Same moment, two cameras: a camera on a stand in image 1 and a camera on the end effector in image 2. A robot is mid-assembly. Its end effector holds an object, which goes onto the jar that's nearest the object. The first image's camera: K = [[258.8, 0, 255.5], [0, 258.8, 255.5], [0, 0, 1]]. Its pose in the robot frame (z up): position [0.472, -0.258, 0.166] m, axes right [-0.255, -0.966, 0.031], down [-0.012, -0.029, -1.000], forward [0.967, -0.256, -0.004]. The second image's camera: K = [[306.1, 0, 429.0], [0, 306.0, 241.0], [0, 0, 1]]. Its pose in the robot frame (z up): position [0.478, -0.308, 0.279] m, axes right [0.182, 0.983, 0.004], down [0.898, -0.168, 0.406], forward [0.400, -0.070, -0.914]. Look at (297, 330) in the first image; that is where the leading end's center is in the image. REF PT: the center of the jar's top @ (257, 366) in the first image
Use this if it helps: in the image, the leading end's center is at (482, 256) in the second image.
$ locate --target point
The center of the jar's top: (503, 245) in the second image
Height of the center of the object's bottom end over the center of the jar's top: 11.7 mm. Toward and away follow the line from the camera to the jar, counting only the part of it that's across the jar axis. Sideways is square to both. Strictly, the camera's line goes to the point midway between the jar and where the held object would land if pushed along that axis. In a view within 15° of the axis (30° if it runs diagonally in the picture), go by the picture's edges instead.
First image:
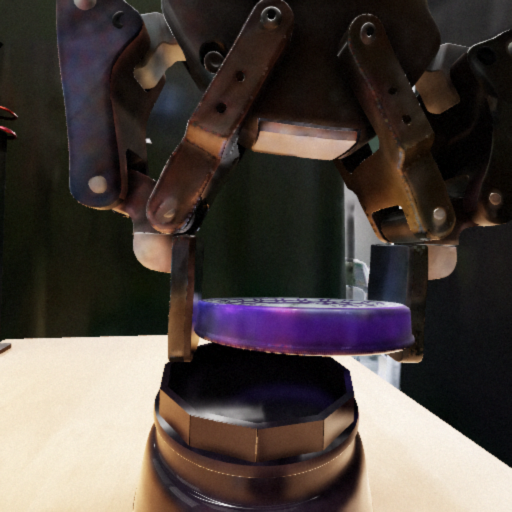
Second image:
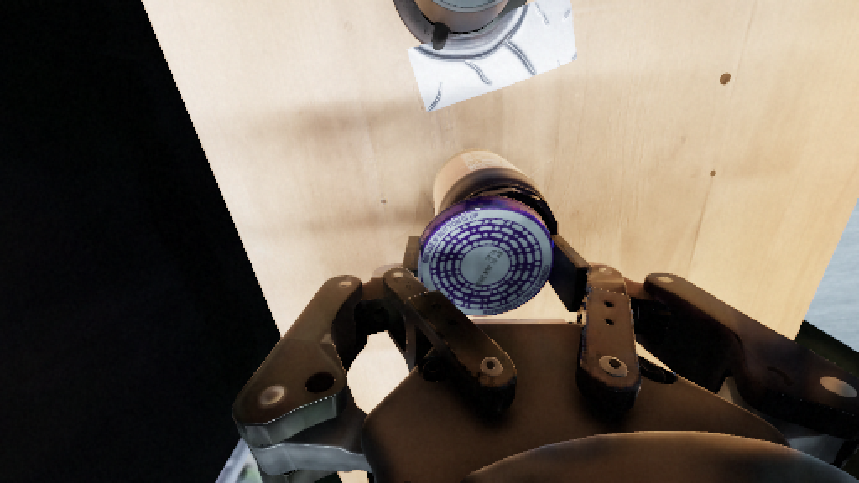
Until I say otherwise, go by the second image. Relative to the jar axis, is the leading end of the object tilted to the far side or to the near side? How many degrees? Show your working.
Leading end at (482, 256)
10 mm back along its center line: (485, 268)
If it were straight, that would be at (486, 266)
The difference has a component of 2.1 px to the far side
At about 1.83 px/mm, that's 2.1 / 1.83 = 1.1 mm
Its tail end leans asin(1.1 / 10) = 6° that way, so its leading end points to the near side
Final answer: 6 deg to the near side
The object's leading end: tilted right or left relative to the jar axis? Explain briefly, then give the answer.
Leading end at (482, 256)
10 mm back along its center line: (485, 268)
If it were straight, that would be at (486, 266)
The difference has a component of 1.3 px left
At about 2.12 px/mm, that's 1.3 / 2.12 = 0.6 mm
Its tail end leans asin(0.6 / 10) = 3° that way, so its leading end points right
Final answer: Right
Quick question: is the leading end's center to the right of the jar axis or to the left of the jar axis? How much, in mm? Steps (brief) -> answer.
Leading end at (482, 256), jar at (503, 245)
Gap along the axis ≈ 11.7 mm
Pushed straight on, it lands at (479, 246)
Its miss has a component of 22.9 px left
Scale that way ≈ 1.88 px/mm
Offset = 22.9 / 1.88 = 12.2 mm
Final answer: 12.2 mm left
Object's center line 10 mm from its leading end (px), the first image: (297, 300)
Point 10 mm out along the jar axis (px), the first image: (258, 336)
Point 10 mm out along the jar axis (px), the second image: (508, 253)
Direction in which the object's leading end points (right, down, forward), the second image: [0.00, -0.52, 0.85]
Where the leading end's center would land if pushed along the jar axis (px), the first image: (295, 365)
